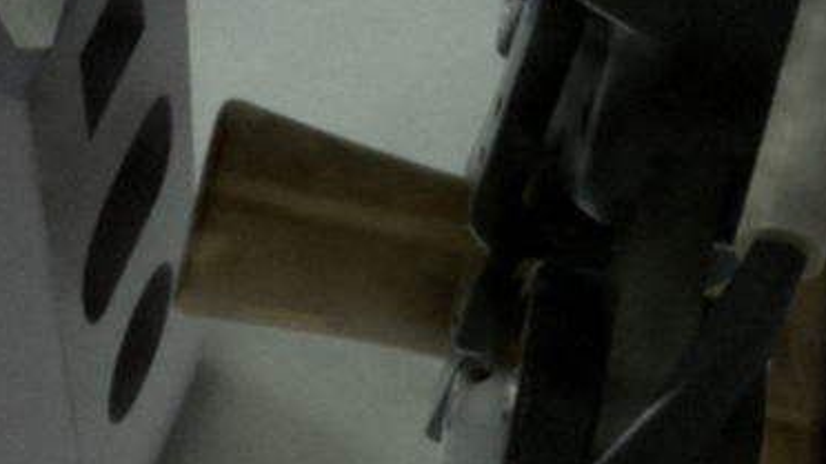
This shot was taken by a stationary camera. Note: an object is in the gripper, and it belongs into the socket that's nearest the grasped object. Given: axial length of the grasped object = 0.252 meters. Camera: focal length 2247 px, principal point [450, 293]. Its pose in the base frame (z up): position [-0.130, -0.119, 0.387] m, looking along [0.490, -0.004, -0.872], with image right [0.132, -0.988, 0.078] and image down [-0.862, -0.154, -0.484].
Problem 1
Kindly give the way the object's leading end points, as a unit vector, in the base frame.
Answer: [0.01, 0.99, 0.17]
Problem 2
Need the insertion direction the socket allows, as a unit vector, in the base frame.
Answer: [0.18, 0.98, 0.00]
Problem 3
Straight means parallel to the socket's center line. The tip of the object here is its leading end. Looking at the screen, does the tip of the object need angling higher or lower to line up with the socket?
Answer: Higher
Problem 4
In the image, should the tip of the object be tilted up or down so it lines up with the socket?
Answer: up
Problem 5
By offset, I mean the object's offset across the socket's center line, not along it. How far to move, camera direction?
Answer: 2.4 mm toward the camera.
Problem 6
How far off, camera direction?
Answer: 2.4 mm too far from the camera.
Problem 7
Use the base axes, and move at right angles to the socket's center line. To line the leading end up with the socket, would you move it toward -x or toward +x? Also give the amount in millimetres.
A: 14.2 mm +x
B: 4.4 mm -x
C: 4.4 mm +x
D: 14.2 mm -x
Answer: B
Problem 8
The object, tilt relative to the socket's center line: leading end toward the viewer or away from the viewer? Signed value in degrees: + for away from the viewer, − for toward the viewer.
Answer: -13
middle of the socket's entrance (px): [128, 209]
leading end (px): [195, 204]
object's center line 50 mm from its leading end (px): [512, 284]
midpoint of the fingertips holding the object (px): [506, 318]
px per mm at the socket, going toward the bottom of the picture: 6.7
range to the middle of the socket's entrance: 34.1 cm
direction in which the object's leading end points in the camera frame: [-0.96, -0.24, -0.14]
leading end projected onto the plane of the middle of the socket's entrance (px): [140, 186]
